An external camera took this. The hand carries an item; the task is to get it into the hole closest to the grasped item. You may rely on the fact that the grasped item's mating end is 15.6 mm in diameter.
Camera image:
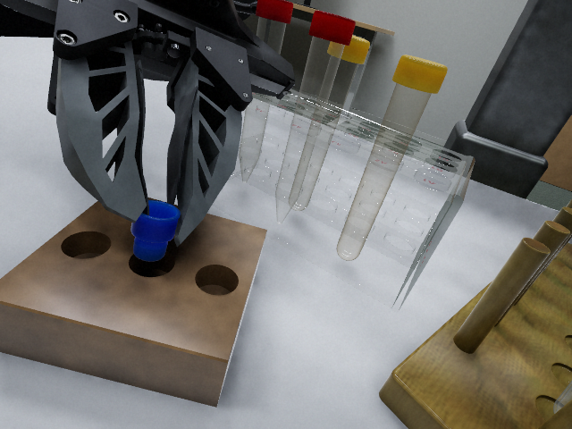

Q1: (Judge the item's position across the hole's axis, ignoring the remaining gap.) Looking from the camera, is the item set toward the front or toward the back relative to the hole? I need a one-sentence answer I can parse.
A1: It is set toward the front.

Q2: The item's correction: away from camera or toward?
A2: Away from the camera.

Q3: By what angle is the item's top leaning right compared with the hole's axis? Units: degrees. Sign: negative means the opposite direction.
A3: 7

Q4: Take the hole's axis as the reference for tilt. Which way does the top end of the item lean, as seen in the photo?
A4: Right

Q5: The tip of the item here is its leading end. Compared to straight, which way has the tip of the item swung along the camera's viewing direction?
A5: Toward the camera
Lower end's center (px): (148, 254)
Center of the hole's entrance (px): (152, 261)
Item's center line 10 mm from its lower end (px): (153, 232)
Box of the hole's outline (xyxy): [128, 248, 174, 277]
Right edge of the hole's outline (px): (175, 261)
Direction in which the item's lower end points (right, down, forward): [-0.30, 0.89, 0.34]
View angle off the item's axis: 58 degrees
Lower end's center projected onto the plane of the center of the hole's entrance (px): (148, 263)
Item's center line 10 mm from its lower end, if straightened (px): (149, 234)
